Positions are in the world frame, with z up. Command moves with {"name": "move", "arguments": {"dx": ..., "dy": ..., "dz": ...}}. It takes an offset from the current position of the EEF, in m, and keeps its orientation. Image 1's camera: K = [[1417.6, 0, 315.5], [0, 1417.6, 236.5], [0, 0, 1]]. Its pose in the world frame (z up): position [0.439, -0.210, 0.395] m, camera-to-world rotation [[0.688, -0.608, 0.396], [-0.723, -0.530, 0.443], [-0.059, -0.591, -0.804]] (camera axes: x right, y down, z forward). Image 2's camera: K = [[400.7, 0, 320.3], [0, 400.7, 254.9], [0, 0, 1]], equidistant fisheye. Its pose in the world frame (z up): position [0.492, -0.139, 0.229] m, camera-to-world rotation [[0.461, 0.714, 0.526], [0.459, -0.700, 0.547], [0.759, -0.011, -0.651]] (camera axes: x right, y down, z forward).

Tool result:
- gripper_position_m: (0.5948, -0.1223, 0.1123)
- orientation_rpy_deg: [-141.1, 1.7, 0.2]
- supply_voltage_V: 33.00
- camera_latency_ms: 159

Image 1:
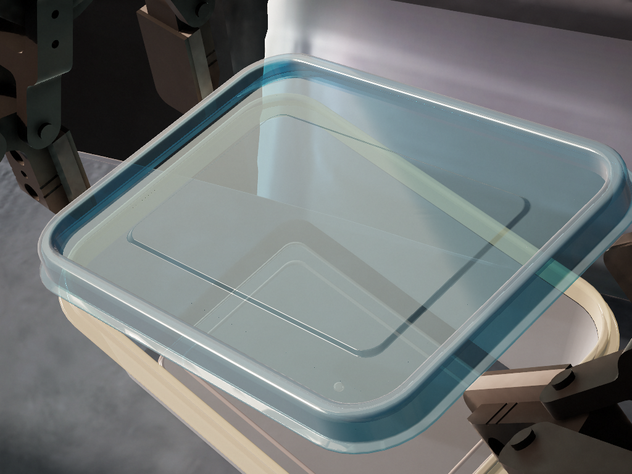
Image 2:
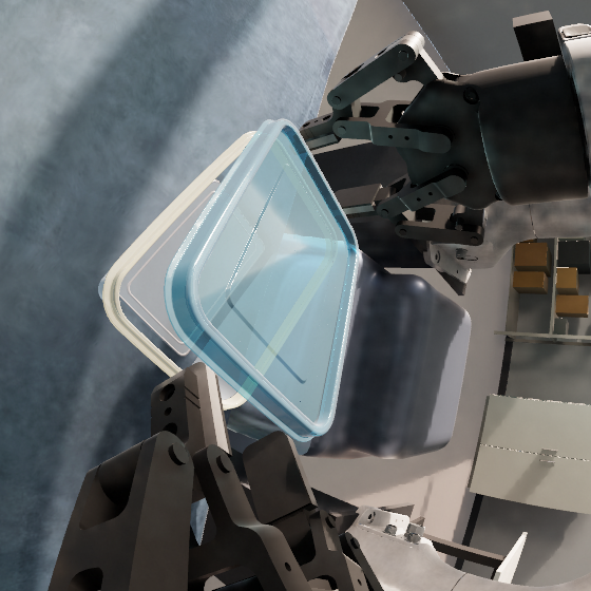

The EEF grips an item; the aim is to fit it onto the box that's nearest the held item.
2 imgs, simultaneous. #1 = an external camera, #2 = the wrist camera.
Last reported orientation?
[-141.1, 1.7, 0.2]
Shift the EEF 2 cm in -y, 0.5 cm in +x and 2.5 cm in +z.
{"name": "move", "arguments": {"dx": 0.0050, "dy": -0.0200, "dz": 0.0250}}
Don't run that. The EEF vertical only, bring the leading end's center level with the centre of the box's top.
{"name": "move", "arguments": {"dx": 0.0000, "dy": 0.0000, "dz": -0.0310}}
